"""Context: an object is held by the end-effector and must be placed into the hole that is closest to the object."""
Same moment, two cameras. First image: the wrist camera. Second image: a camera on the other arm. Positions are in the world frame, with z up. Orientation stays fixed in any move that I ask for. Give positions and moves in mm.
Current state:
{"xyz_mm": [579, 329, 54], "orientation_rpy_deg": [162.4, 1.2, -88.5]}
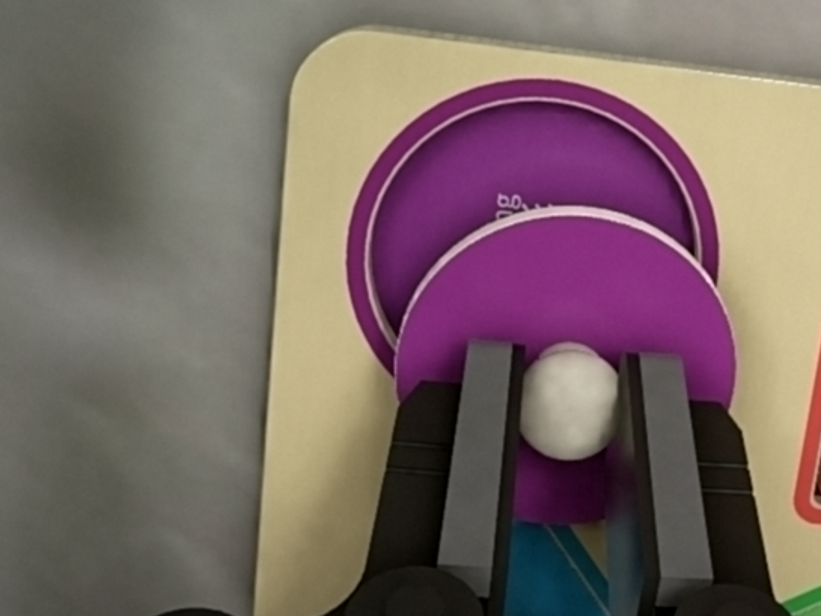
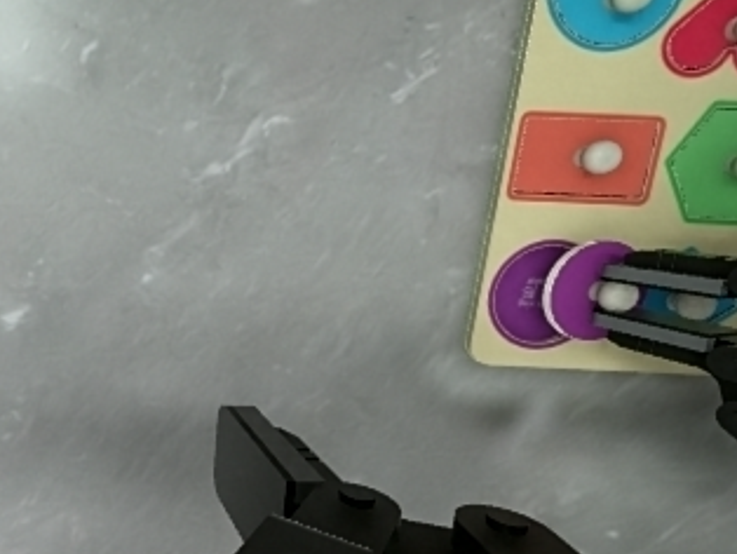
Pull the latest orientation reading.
[162.4, 1.2, -88.5]
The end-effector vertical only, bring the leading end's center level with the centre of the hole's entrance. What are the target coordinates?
[579, 329, 44]
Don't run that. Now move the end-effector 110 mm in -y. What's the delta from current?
[0, -110, 0]
